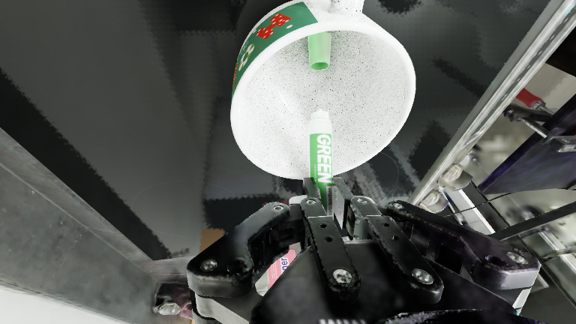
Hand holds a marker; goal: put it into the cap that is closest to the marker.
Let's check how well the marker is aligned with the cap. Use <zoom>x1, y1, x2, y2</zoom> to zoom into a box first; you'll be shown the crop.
<zoom>240, 40, 410, 210</zoom>
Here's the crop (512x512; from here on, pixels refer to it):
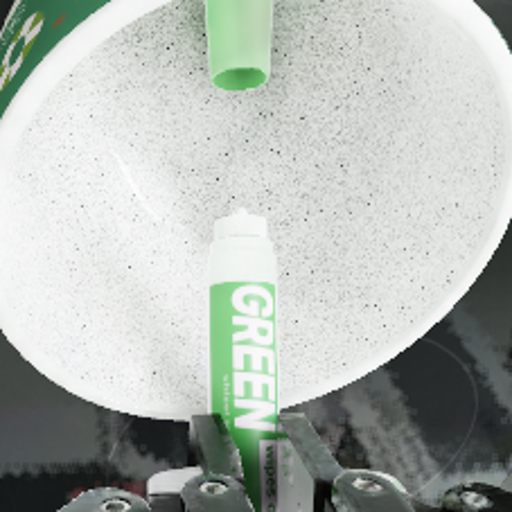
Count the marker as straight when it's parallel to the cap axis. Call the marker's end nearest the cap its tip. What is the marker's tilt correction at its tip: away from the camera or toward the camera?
The tip needs 5° toward the camera.
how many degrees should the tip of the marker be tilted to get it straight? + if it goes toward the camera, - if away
+5°
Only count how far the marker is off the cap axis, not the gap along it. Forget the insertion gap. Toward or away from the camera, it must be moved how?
Away from the camera
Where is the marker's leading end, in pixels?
(240, 208)
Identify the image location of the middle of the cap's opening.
(239, 79)
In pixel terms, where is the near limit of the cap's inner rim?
(239, 67)
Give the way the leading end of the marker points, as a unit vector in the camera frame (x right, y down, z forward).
[0.00, -1.00, 0.08]
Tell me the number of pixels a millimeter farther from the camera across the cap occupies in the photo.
1.5
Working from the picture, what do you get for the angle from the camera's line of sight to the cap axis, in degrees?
68°
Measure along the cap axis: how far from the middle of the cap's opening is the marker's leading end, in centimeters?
3.56 cm
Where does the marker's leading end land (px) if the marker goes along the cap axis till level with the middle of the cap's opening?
(239, 71)
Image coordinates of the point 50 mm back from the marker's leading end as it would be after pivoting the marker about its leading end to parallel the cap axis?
(240, 399)
